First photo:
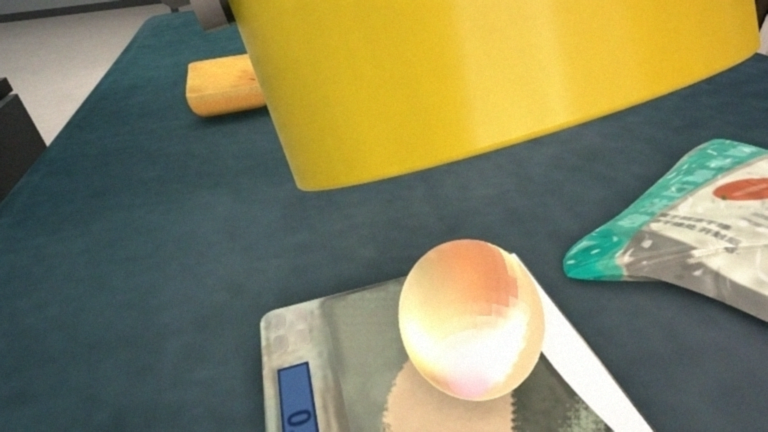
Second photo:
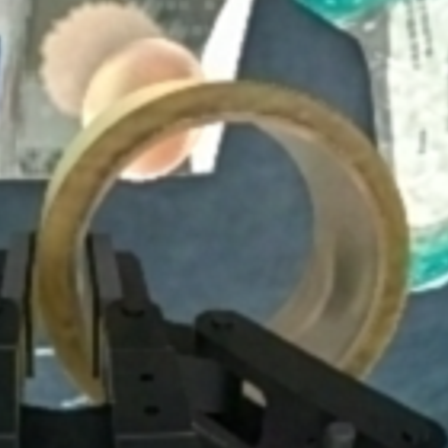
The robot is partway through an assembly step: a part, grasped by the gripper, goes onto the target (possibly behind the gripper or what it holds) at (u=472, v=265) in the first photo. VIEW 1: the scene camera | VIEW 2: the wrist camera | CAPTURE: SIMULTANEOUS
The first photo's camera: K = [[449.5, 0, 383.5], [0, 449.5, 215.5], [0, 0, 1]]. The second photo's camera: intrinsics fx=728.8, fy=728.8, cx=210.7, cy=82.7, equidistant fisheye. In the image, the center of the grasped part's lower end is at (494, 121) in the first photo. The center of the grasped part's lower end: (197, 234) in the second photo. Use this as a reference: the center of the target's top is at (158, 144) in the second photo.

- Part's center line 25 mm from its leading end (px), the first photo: (467, 18)
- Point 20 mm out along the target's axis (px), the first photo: (476, 214)
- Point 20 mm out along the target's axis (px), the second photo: (171, 173)
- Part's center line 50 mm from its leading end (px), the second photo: (233, 275)
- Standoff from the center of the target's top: 5.1 cm
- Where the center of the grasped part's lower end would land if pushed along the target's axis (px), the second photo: (160, 151)
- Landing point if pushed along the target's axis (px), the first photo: (481, 270)

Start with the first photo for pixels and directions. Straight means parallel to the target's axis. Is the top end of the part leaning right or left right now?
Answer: Left

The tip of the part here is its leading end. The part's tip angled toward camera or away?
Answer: toward

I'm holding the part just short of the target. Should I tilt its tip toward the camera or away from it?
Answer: Away from the camera.

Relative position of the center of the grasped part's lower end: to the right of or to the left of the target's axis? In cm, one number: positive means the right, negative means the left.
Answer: 0.3

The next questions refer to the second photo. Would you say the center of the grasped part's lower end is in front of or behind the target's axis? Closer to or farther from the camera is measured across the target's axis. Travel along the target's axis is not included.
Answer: Behind

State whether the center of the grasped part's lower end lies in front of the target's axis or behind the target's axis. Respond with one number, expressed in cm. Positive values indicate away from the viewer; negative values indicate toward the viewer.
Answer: 0.4

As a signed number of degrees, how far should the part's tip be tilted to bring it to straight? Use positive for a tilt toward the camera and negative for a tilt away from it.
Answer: +27°

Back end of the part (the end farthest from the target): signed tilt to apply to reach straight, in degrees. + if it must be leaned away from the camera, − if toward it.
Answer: 27°
